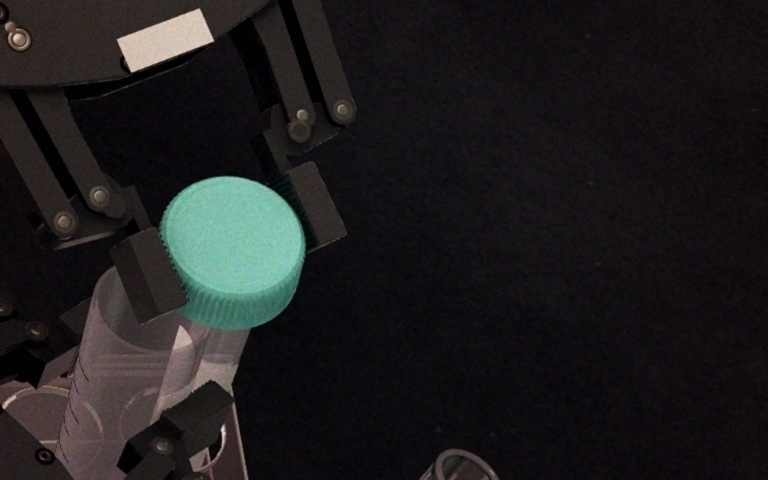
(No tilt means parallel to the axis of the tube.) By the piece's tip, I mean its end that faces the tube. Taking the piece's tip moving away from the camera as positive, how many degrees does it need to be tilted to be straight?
-8.9°
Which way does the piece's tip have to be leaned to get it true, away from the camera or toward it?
Toward
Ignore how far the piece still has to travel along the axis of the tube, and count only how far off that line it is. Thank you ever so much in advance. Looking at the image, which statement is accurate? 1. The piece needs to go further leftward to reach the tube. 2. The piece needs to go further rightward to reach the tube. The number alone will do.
1
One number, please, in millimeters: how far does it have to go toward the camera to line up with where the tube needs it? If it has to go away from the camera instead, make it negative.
+12 mm
